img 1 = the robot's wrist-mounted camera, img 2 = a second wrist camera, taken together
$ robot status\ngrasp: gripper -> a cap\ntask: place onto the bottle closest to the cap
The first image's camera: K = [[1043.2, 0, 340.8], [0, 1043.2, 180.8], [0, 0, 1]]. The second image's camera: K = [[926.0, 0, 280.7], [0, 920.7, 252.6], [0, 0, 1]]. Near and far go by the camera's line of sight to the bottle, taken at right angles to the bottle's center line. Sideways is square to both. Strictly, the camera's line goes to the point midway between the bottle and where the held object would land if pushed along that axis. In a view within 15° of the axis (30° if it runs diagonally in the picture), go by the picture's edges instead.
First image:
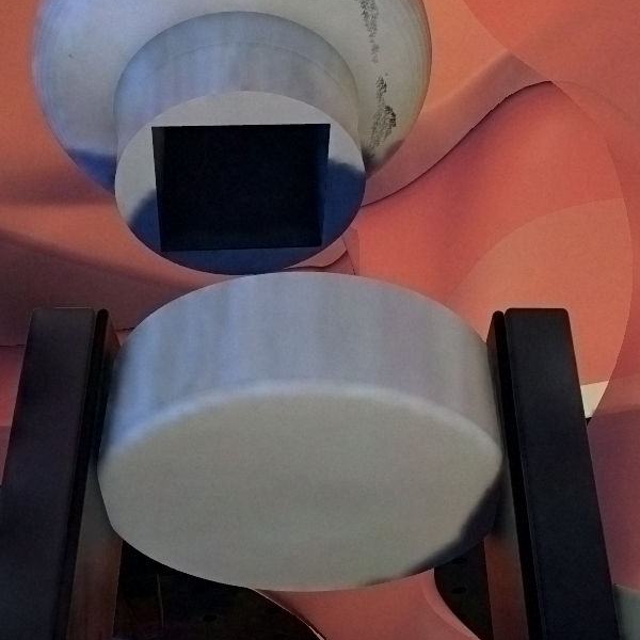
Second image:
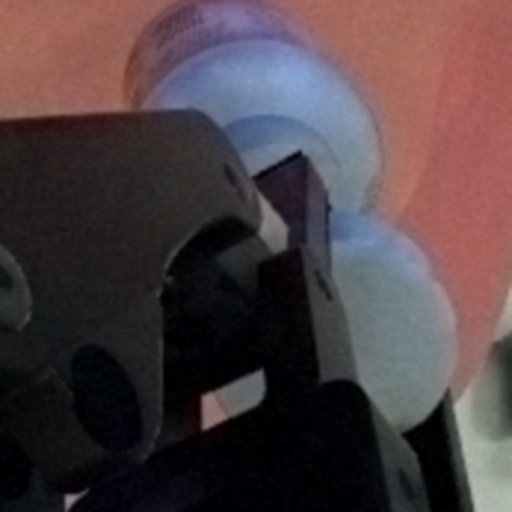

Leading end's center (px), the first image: [305, 395]
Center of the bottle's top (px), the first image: [241, 191]
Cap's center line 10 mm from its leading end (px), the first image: [304, 483]
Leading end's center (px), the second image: [324, 321]
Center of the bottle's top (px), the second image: [276, 219]
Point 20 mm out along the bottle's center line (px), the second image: [295, 266]
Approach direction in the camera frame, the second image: [-0.17, -0.44, 0.88]
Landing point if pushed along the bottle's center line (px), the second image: [290, 241]
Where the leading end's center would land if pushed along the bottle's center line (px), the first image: [287, 188]

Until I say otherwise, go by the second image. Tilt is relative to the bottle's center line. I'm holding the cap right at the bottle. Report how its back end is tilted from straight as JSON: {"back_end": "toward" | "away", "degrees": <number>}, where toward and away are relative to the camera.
{"back_end": "toward", "degrees": 4}

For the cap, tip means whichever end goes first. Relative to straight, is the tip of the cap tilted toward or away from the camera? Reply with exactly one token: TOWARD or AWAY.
AWAY

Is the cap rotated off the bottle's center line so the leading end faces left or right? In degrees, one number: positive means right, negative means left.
3

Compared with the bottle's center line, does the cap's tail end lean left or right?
Left

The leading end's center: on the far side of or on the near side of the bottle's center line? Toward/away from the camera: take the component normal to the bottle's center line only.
Far side

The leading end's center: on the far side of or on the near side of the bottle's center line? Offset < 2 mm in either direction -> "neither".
Far side

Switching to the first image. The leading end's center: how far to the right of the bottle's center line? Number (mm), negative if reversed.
5.6

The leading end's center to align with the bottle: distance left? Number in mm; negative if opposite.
5.6
